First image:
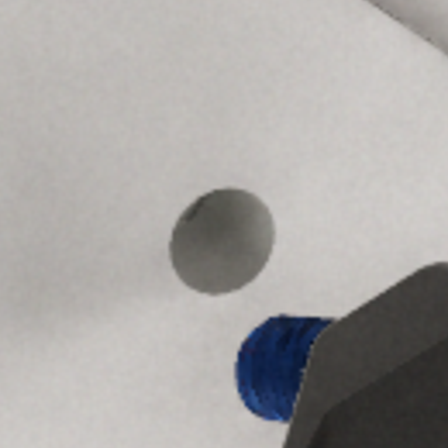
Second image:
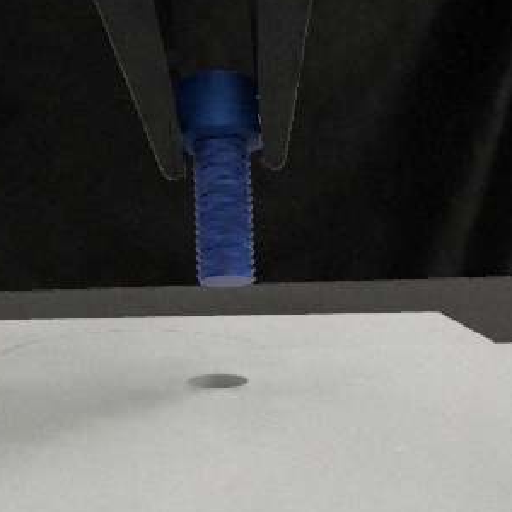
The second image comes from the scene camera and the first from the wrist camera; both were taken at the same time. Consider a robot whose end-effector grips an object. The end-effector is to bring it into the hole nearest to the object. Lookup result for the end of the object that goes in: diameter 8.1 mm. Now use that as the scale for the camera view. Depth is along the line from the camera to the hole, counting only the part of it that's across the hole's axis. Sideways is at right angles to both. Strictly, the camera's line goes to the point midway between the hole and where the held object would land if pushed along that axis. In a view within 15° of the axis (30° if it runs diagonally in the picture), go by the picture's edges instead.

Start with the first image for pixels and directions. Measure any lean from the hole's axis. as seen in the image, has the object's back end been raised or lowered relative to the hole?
it's been raised.
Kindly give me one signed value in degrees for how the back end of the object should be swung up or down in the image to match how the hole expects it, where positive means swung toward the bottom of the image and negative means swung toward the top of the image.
+21°
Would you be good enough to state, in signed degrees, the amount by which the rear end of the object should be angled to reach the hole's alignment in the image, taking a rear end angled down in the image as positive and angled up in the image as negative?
+21°
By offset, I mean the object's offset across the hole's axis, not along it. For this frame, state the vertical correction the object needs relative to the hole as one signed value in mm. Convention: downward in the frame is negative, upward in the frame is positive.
+4 mm
